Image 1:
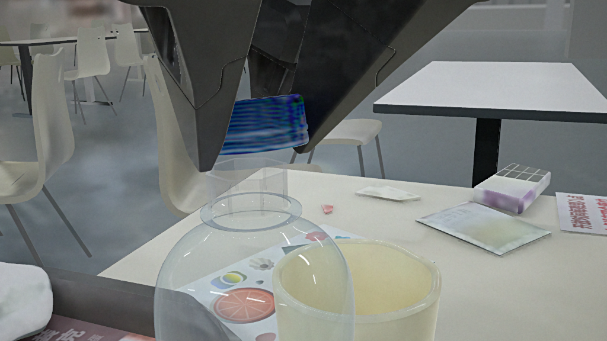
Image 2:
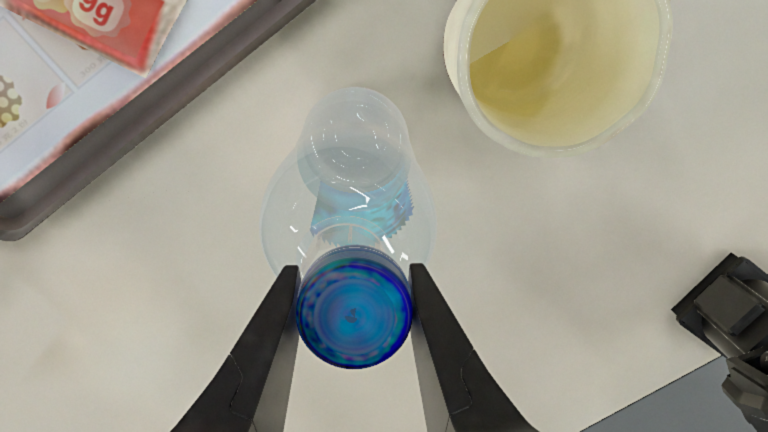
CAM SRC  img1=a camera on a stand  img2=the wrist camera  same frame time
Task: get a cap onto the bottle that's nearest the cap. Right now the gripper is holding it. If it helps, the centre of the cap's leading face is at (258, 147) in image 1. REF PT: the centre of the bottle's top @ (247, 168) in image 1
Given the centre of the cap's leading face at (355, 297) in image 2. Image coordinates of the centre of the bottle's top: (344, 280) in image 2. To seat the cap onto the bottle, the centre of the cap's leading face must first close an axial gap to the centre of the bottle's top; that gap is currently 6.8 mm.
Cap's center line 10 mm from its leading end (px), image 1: (255, 116)
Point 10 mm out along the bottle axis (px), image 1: (245, 138)
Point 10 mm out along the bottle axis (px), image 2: (342, 296)
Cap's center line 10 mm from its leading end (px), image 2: (354, 309)
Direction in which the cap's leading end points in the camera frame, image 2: [-0.04, -0.20, 0.98]
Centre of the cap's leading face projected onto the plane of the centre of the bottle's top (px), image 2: (355, 285)
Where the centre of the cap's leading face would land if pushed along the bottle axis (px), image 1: (259, 168)

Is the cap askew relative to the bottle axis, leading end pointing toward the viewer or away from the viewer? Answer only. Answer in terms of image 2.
Away

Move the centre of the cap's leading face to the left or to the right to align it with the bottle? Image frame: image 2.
Left

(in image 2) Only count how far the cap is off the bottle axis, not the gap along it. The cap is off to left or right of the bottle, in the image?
Right

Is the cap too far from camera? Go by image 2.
Yes

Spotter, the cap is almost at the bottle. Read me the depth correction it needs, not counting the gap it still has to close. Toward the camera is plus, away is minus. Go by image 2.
+2 mm

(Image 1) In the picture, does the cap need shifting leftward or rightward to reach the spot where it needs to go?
It needs shifting leftward.

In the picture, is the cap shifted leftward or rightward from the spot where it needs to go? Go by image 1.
It's shifted rightward.

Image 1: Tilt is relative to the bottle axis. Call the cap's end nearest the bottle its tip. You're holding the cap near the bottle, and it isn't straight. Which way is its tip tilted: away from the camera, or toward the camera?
toward
